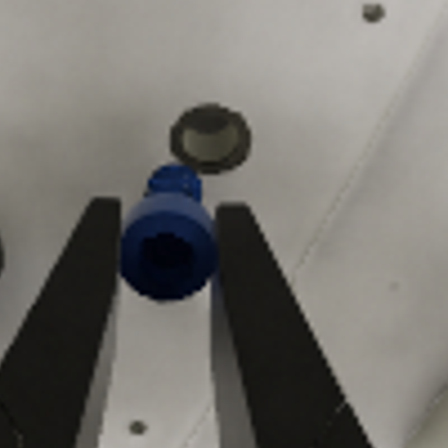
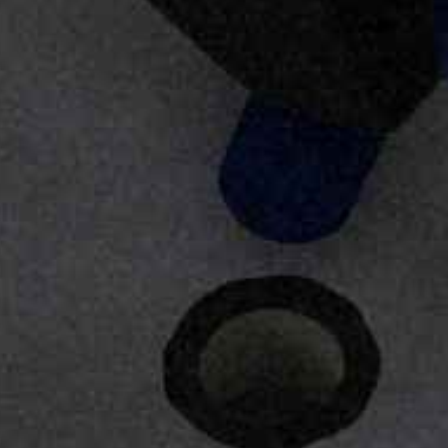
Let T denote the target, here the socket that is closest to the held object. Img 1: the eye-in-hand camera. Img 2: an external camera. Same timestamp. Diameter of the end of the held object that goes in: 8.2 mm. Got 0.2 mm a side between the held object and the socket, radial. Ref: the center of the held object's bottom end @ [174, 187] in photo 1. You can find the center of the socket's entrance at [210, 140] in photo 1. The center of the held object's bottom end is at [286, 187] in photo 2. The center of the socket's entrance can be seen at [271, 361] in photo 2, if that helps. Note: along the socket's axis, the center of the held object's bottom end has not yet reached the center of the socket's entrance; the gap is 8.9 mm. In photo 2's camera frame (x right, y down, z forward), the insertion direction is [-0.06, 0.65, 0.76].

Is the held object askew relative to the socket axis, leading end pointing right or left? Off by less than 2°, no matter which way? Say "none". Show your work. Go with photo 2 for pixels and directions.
Leading end at [286, 187]
10 mm back along its center line: [326, 96]
If it were straight, that would be at [287, 82]
The difference has a component of 38.4 px right
At about 17.67 px/mm, that's 38.4 / 17.67 = 2.2 mm
Its tail end leans asin(2.2 / 10) = 13° that way, so its leading end points left
So: left

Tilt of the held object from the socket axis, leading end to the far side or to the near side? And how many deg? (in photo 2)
5° to the far side

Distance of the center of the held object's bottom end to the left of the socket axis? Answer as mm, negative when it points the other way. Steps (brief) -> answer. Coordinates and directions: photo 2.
Leading end at [286, 187], socket at [271, 361]
Gap along the axis ≈ 8.9 mm
Pushed straight in, it lands at [284, 272]
Its miss has a component of 11.8 px right
Scale that way ≈ 16.38 px/mm
Offset = 11.8 / 16.38 = 0.7 mm
So: -0.7

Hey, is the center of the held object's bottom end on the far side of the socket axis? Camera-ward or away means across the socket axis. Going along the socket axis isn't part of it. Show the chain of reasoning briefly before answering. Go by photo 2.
Photo 2: leading end at [286, 187], socket at [271, 361]
Photo 1: leading end at [174, 187], socket at [210, 140]
Let g be the gap along the axis, d the offset away from photo 2's camera, and s the offset to the right in photo 2
s ≈ 0.7 mm
In photo 2 it looks 10.3 mm out along the axis: 0.54 g + 0.84 d = 10.3
In photo 1 it looks -6.0 mm across the axis (right is positive): -0.88 d - 0.48 s = -6.0
Solving: g = 9.1 mm, d = 6.4 mm
So: yes
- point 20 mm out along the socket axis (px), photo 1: [217, 210]
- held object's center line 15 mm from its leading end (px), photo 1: [170, 222]
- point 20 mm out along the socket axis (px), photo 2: [273, 163]
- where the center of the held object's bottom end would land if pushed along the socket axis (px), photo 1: [173, 158]

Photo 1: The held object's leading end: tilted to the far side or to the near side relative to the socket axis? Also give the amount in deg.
13° to the far side
